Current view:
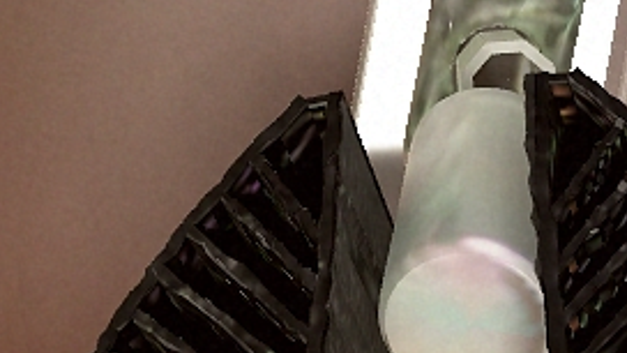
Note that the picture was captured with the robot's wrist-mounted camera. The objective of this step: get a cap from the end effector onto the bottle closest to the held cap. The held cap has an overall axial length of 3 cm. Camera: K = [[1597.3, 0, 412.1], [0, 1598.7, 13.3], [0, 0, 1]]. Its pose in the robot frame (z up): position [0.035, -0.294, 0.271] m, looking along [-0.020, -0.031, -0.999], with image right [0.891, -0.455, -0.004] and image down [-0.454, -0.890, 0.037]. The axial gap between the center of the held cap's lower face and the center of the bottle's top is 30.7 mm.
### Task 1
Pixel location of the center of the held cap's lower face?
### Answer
(488, 159)

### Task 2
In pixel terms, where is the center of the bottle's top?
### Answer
(509, 88)

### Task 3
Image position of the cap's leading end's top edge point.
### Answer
(486, 87)

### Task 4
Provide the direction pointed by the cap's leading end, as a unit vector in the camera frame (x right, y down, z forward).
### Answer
[0.10, -0.39, 0.91]

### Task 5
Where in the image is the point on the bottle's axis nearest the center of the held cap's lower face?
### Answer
(526, 113)

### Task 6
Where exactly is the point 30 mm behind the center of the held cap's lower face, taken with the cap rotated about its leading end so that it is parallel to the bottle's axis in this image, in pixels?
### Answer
(504, 204)

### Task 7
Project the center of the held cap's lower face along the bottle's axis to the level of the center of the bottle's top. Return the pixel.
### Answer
(477, 126)

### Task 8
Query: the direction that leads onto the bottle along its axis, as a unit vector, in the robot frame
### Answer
[0.00, 0.00, -1.00]

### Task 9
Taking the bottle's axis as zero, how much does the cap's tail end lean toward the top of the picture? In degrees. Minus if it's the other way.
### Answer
-21.0

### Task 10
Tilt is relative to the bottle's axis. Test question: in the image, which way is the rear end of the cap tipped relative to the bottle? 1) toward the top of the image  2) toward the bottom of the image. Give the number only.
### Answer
2

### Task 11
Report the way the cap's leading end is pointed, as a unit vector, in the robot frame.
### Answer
[0.25, 0.28, -0.93]

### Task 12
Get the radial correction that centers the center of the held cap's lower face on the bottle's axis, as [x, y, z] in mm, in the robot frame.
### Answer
[5.6, 2.5, 0.0]

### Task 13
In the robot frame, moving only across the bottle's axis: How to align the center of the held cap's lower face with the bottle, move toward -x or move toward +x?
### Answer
+x

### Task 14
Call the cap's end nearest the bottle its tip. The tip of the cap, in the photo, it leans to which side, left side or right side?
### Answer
right

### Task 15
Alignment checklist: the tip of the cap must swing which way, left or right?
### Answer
left

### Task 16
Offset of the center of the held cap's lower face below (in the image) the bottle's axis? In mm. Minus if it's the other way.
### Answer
4.7

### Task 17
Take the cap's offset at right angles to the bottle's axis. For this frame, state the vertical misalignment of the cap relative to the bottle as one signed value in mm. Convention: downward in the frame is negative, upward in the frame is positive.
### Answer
-4.7 mm
